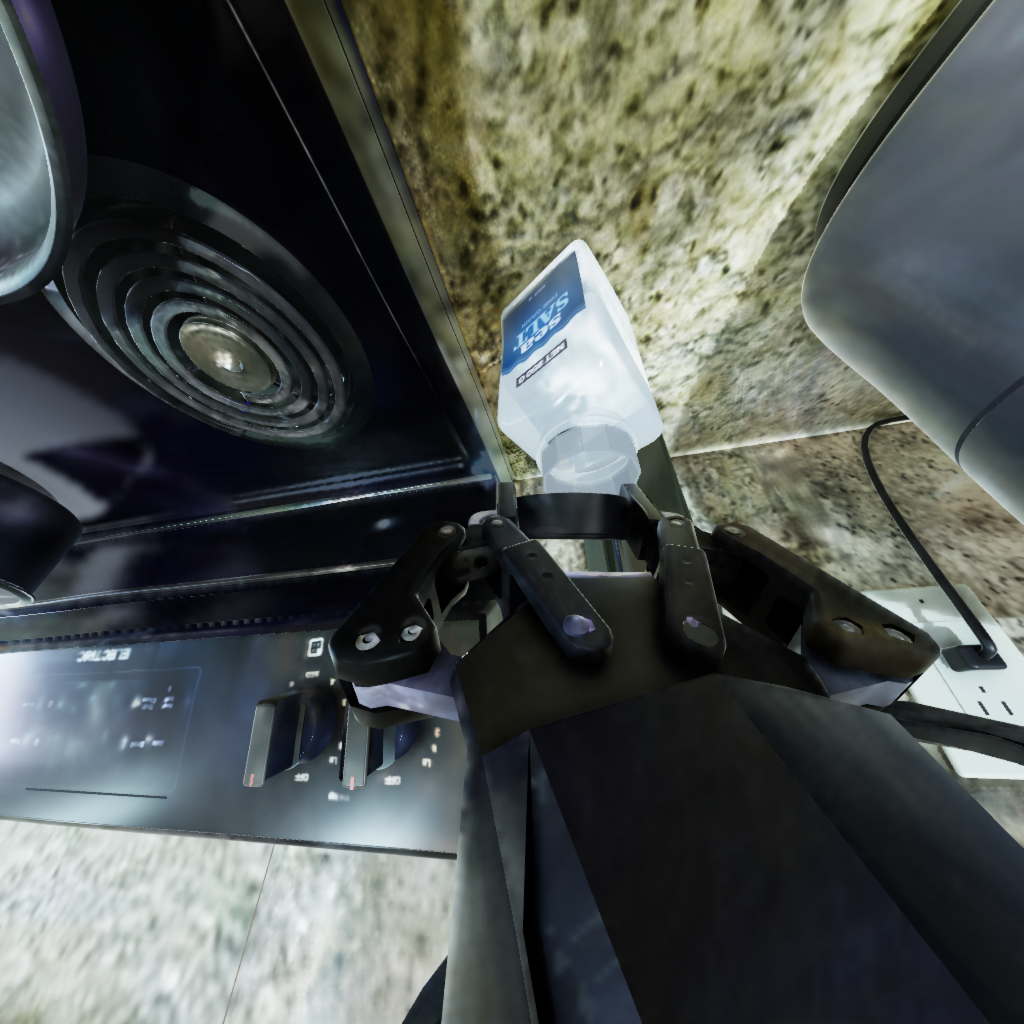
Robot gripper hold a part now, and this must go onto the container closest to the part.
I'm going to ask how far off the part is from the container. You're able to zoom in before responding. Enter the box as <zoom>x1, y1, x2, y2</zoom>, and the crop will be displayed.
<zoom>450, 380, 720, 650</zoom>
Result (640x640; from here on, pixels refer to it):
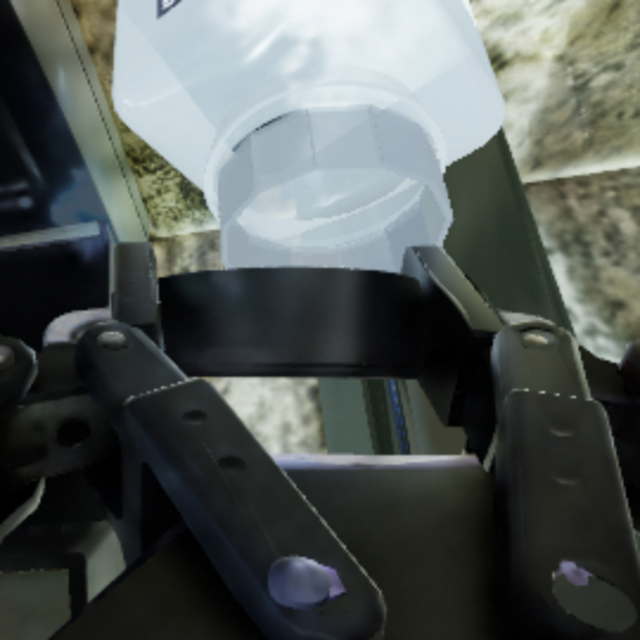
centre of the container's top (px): [333, 241]
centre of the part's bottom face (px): [281, 284]
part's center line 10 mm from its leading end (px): [281, 332]
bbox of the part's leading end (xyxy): [148, 265, 420, 297]
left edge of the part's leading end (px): [150, 286]
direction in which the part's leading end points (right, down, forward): [0.01, -1.00, 0.08]
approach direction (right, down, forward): [0.00, -0.84, 0.54]
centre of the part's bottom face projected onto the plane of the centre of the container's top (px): [275, 235]
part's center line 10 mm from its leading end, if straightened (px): [285, 325]
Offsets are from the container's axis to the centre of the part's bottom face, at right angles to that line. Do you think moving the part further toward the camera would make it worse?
Yes
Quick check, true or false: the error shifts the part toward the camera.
True
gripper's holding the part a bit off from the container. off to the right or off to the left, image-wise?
to the left
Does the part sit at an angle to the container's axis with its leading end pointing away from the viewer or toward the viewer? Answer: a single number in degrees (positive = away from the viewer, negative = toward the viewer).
-27
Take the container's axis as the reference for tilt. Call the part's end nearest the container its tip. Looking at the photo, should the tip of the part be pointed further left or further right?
It should be pointed further left.
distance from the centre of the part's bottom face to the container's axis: 12.9 mm
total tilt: 28 deg
